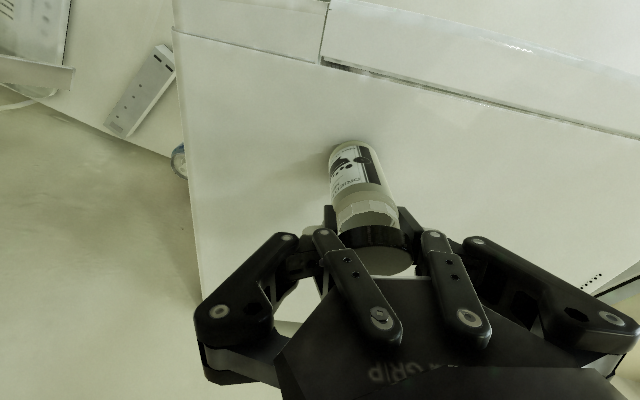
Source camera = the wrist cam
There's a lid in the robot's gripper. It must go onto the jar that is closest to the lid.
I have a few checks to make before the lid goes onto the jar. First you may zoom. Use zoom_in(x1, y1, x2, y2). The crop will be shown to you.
zoom_in(320, 160, 460, 300)
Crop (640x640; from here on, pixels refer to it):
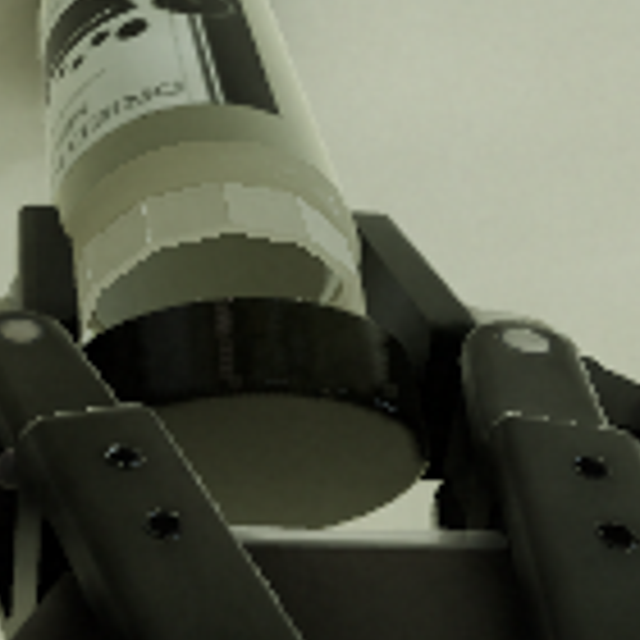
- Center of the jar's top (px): (219, 339)
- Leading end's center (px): (229, 389)
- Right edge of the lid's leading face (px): (411, 370)
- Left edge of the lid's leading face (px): (58, 406)
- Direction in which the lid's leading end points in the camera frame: [0.02, -0.79, 0.61]
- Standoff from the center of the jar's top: 6 mm

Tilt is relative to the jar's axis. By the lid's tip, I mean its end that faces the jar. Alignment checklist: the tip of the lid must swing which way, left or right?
left

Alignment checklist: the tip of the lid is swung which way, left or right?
right

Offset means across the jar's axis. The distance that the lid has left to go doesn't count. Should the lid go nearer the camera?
Yes

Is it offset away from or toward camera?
Away

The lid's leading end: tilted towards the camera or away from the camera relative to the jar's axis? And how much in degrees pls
Towards, 14°
